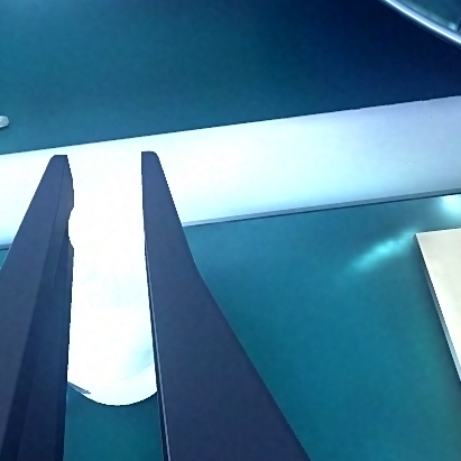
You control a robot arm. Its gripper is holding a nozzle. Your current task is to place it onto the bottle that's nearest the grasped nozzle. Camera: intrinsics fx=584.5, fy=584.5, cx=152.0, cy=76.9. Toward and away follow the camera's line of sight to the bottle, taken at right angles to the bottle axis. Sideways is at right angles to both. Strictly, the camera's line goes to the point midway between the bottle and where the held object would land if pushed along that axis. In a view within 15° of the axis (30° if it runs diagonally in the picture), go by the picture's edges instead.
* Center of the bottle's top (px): (86, 264)
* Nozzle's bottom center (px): (111, 234)
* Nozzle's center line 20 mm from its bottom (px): (104, 223)
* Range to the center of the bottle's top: 15.5 cm
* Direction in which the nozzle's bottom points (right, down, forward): [0.01, 0.37, 0.93]
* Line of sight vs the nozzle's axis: 8 degrees
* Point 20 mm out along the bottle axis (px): (69, 234)
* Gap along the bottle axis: 12 mm
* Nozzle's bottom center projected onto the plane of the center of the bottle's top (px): (118, 252)
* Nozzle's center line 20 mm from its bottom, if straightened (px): (96, 198)

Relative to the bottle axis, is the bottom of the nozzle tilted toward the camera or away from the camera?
Away

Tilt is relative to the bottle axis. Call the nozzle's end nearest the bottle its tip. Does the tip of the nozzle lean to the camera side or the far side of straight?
It leans to the far side, by 16°.

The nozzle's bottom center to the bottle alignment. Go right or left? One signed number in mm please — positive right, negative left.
-8

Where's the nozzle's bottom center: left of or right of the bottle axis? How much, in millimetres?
8 mm right
